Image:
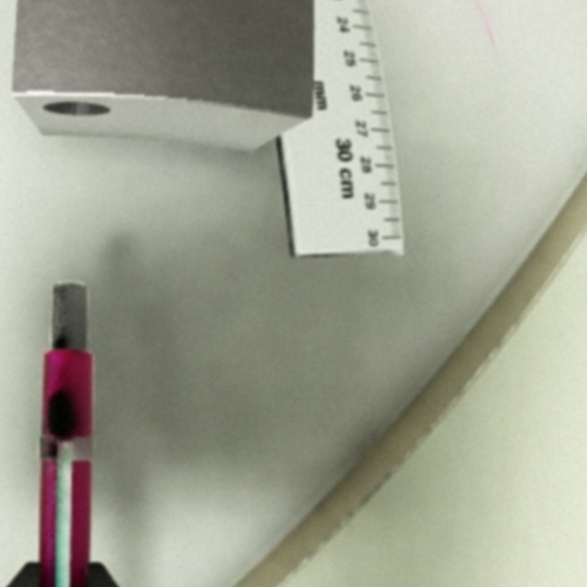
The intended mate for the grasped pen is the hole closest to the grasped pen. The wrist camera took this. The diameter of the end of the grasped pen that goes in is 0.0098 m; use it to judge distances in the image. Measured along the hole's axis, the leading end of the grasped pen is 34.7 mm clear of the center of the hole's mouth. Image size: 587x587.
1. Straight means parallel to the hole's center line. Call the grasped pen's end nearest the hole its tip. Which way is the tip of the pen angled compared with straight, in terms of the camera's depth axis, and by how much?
Away from the camera, 18.1°
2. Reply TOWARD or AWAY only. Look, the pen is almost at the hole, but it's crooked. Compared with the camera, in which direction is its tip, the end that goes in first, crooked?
AWAY
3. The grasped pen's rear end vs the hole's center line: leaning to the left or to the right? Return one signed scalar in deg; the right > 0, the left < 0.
0.7
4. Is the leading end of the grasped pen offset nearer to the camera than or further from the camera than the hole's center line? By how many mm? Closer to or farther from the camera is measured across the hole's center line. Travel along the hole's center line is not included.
Nearer, 2 mm
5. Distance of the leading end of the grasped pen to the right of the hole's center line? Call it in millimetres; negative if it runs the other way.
0
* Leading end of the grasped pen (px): (70, 284)
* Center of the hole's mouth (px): (76, 108)
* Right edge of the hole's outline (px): (110, 110)
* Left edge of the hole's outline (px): (42, 107)
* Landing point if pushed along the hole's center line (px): (78, 106)
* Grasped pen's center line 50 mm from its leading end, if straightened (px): (62, 519)
